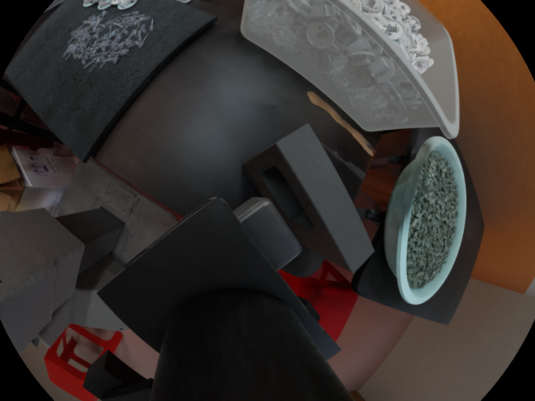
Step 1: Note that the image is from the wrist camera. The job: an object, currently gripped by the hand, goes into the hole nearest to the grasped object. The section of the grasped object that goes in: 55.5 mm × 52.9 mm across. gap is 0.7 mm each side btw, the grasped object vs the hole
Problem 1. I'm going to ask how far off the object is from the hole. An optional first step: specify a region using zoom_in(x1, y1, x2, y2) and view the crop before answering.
zoom_in(210, 150, 350, 290)
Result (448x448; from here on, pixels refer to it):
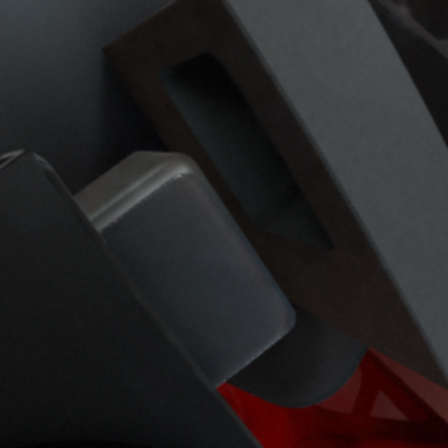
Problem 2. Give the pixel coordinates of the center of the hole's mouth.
[239, 155]
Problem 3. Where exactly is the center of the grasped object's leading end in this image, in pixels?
[217, 228]
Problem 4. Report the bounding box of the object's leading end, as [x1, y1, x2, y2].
[140, 144, 309, 325]
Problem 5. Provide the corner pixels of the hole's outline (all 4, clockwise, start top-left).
[151, 70], [214, 50], [346, 261], [254, 225]
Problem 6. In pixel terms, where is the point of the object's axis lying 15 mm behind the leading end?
[173, 262]
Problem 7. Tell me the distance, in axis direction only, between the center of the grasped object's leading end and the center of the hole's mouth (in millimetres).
14
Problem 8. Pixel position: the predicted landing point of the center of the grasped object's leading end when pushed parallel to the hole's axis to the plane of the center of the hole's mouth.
[257, 196]
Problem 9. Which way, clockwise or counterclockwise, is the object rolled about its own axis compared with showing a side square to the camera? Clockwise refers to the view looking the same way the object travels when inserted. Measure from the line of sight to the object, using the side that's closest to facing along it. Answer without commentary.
clockwise
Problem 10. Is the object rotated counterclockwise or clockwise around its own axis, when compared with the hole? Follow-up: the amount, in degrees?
1° counterclockwise
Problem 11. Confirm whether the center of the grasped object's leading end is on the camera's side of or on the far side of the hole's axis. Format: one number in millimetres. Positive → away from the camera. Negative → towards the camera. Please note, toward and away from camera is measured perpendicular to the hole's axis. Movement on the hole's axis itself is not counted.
11
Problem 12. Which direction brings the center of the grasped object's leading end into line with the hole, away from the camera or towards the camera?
towards
